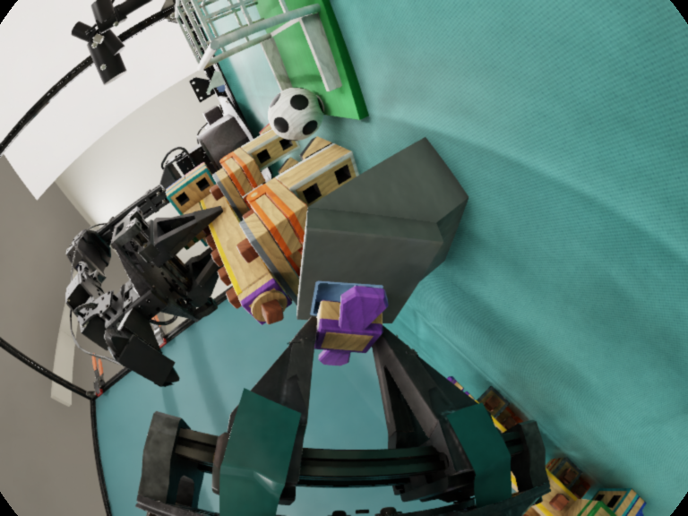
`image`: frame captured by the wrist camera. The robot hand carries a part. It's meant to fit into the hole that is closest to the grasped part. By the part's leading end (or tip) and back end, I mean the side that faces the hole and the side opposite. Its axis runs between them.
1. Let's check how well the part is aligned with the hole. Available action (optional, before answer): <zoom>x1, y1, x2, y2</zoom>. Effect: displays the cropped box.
<zoom>270, 230, 410, 370</zoom>
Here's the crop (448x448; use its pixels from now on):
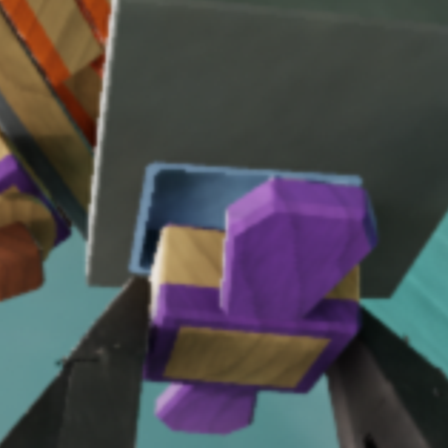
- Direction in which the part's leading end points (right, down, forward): [0.02, -0.79, 0.61]
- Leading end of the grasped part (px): (243, 273)
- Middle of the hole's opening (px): (238, 228)
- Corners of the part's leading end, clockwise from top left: (163, 219), (358, 239), (308, 317), (143, 301)
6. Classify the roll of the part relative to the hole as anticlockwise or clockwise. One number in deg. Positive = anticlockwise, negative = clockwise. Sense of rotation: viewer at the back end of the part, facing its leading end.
-1
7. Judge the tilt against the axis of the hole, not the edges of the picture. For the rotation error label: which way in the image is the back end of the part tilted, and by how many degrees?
Left, 4°
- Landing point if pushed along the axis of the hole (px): (239, 209)
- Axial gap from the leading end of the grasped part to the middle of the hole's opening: 13.1 mm
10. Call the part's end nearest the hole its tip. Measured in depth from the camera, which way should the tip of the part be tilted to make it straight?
Away from the camera
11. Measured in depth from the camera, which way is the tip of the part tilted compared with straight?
Toward the camera
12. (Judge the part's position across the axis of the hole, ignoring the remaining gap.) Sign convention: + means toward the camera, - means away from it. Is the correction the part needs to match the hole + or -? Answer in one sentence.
The correction is -.
